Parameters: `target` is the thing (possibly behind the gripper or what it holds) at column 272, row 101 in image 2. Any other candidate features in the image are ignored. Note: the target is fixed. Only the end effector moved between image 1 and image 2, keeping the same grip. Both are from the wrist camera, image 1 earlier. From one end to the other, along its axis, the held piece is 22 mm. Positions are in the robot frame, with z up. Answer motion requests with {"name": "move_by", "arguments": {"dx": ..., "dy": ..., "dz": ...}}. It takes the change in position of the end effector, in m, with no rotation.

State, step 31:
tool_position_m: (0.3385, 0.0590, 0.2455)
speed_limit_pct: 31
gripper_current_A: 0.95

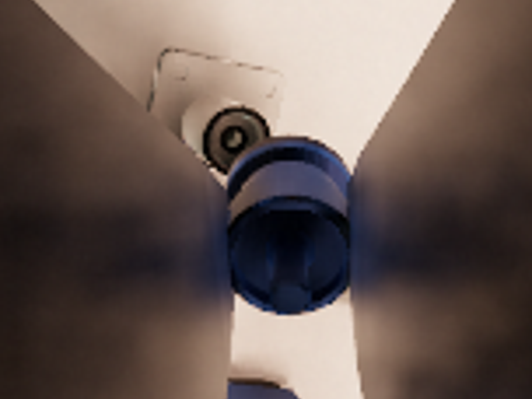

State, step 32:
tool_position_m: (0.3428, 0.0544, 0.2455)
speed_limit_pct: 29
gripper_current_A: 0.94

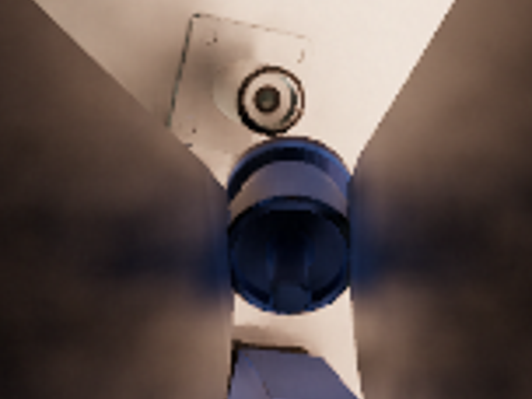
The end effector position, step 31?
(0.3385, 0.0590, 0.2455)
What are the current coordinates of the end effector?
(0.3428, 0.0544, 0.2455)
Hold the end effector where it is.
{"name": "move_by", "arguments": {"dx": 0.0000, "dy": 0.0000, "dz": 0.0000}}
